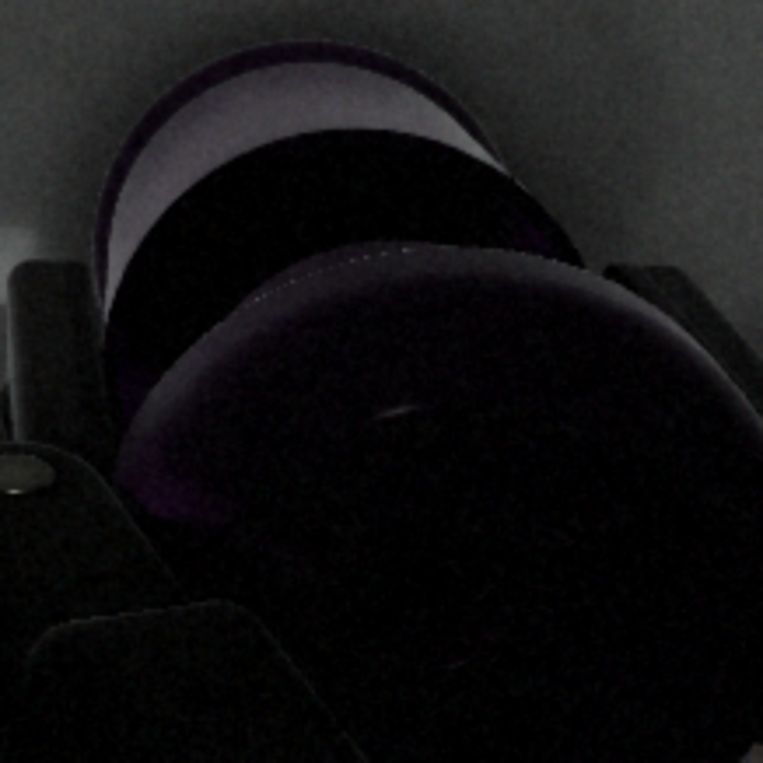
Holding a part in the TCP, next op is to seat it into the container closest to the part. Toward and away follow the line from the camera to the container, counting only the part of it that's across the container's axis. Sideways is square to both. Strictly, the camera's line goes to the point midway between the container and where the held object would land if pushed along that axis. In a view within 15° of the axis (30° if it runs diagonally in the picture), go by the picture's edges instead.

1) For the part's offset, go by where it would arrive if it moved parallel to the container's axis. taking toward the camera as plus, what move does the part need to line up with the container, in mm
-2 mm

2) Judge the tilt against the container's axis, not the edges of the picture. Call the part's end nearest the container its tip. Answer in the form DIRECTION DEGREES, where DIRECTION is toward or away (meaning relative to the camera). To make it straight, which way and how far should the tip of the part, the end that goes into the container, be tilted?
away 14.4

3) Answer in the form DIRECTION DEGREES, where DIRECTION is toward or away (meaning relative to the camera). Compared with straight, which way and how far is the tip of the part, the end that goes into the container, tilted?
toward 14.4

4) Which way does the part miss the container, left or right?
right

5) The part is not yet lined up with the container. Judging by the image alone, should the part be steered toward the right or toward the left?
Toward the left
